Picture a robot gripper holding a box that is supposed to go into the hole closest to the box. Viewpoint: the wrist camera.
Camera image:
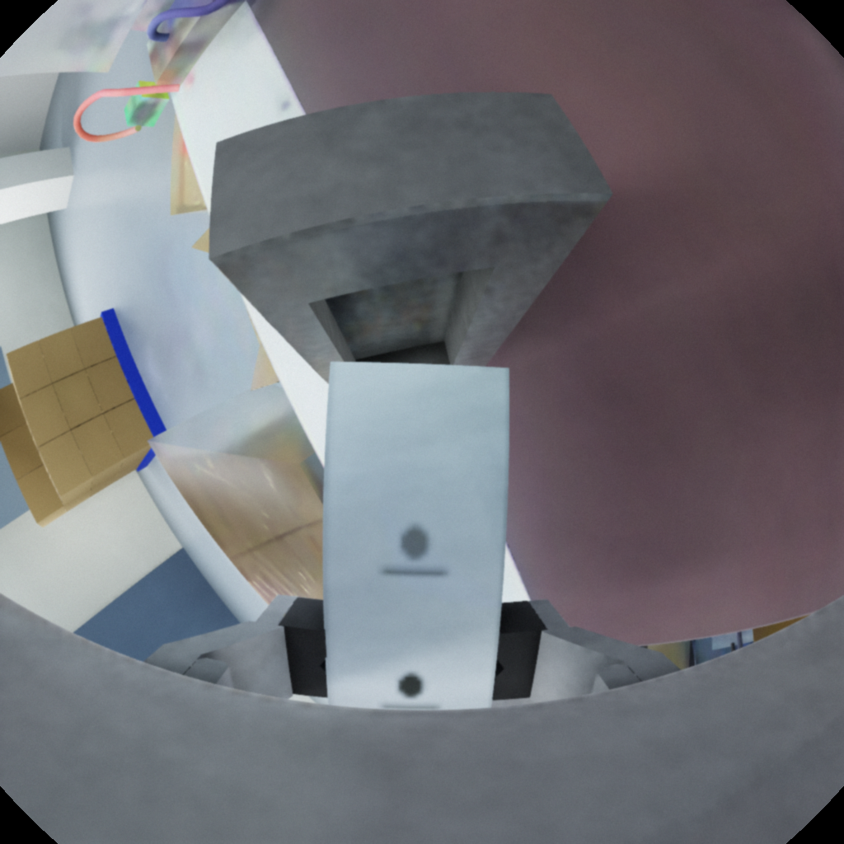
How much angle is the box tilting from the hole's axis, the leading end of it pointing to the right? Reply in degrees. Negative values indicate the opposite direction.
14.5
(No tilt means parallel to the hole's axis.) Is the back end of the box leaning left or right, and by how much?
Left, 14.5°
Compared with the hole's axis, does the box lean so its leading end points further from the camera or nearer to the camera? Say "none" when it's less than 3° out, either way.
none
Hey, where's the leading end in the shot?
[416, 398]
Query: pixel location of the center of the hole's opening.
[405, 346]
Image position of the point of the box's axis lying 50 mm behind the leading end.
[411, 572]
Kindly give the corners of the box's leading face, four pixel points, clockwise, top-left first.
[330, 361], [509, 368], [458, 417], [371, 414]
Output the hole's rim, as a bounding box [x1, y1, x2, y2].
[308, 266, 494, 388]
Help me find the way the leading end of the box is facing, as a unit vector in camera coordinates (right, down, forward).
[0.03, -0.99, 0.11]
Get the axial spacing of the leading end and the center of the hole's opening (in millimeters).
15 mm
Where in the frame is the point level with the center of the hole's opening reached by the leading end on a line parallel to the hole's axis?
[405, 349]
